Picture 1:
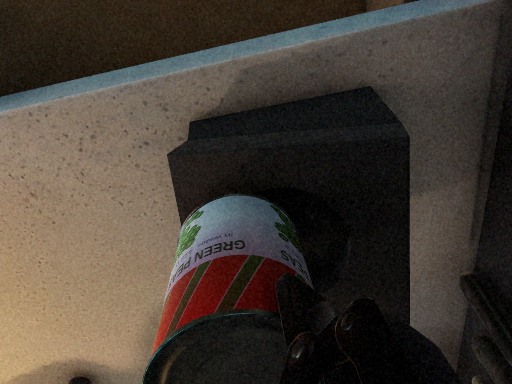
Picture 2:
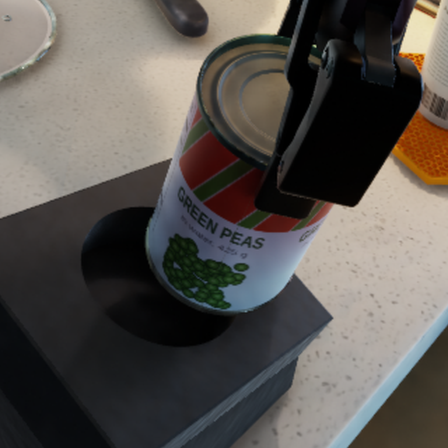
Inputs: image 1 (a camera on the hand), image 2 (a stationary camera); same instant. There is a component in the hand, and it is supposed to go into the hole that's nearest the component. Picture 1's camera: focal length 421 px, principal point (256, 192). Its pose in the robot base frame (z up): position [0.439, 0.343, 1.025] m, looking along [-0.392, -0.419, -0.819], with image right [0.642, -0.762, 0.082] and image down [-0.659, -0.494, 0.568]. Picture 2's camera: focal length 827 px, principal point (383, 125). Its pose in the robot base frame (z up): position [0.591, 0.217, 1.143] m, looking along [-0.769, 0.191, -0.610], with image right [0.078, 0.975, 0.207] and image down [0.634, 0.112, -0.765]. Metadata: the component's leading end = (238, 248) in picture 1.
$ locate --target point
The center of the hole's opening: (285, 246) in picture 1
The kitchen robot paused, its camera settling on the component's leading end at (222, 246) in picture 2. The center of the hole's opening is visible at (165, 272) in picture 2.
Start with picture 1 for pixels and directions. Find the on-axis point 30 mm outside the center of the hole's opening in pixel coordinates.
(278, 271)
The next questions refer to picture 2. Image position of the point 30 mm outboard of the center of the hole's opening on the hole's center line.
(192, 234)
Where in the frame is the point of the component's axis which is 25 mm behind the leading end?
(235, 219)
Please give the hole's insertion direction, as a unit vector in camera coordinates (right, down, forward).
[-0.54, 0.67, 0.50]
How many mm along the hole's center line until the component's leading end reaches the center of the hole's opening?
12.9 mm
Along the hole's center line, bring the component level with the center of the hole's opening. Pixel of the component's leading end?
(211, 262)
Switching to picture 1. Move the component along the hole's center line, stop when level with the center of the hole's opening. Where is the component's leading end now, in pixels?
(243, 238)
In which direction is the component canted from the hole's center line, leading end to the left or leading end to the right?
left
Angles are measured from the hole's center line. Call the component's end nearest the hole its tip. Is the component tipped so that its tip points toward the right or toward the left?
Its tip points toward the left.
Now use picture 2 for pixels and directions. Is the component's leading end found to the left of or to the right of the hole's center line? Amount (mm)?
15.2 mm right
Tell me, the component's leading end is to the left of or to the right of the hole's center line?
right
